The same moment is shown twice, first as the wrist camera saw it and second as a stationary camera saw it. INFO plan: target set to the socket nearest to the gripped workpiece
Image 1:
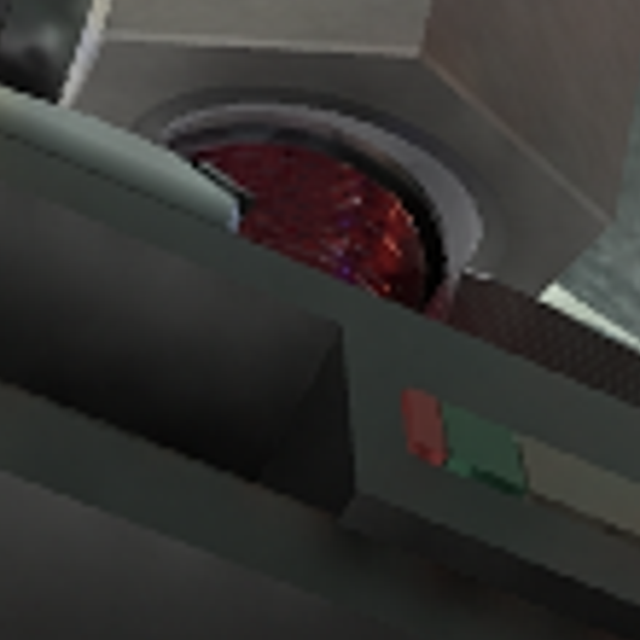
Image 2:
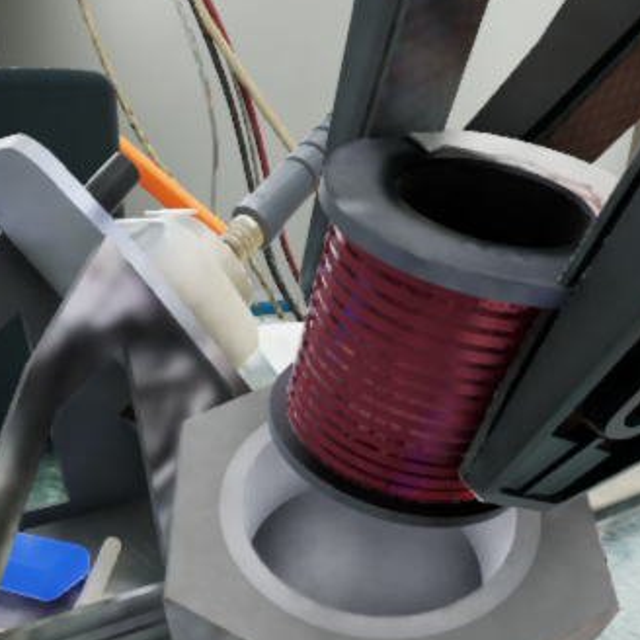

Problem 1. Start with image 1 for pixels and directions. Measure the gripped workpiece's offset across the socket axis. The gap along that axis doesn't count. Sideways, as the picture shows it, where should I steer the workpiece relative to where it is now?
Further right
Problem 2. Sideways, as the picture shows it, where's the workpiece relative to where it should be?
Too far left
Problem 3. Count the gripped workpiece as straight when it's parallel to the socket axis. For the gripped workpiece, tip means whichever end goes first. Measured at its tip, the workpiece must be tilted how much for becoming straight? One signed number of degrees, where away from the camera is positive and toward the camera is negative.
-13°
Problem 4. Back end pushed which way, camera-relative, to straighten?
Away from the camera.
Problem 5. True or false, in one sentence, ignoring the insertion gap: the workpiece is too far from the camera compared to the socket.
False, it is not too far from the camera.
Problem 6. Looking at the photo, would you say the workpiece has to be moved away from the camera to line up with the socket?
Yes
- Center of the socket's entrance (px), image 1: (311, 204)
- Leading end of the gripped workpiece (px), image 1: (278, 238)
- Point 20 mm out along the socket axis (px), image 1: (263, 393)
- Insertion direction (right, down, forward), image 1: [0.22, -0.82, 0.52]
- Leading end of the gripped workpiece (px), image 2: (398, 430)
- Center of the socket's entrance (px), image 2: (373, 500)
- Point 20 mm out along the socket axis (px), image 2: (398, 374)
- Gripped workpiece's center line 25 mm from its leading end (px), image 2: (489, 210)
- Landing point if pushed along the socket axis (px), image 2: (389, 470)
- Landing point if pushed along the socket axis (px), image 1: (295, 173)
